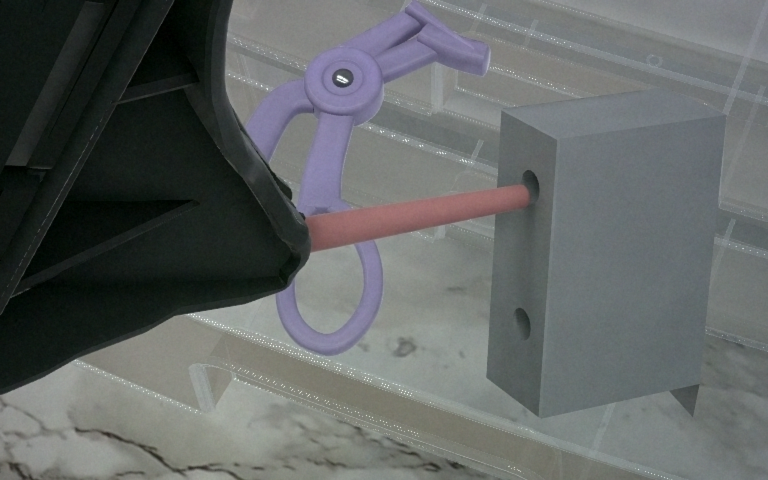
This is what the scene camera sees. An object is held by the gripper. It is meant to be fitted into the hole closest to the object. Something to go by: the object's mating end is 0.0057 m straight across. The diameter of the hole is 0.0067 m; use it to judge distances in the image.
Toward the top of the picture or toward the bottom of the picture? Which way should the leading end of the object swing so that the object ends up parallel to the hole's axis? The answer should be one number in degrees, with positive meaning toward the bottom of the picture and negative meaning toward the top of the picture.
1
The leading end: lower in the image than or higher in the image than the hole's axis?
lower
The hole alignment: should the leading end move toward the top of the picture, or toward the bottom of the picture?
up
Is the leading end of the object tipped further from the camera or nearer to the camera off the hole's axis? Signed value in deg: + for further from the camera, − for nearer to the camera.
3
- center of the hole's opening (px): (530, 186)
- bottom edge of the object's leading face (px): (527, 207)
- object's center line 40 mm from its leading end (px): (349, 226)
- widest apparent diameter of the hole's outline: 34 px
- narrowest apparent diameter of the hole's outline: 18 px
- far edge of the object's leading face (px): (518, 196)
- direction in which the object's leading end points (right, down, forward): [0.85, -0.16, 0.50]
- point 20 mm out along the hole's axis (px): (441, 200)
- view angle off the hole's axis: 59°
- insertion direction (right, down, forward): [0.88, -0.14, 0.45]
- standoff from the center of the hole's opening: 1 mm
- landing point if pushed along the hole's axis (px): (530, 194)
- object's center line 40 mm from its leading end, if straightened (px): (343, 224)
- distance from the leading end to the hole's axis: 2 mm
